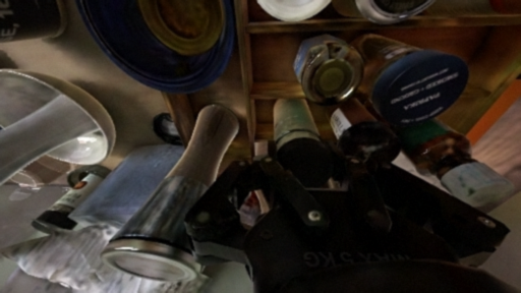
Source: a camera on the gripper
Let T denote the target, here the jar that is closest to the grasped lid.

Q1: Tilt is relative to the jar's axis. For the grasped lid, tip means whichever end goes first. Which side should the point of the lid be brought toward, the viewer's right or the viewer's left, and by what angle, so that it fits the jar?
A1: The viewer's right, 5°
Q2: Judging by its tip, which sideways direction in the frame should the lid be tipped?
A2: Right
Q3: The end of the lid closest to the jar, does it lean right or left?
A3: It leans left.
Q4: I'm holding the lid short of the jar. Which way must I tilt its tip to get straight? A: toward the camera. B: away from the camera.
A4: A
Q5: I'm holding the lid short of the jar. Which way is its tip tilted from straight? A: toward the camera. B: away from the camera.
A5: B
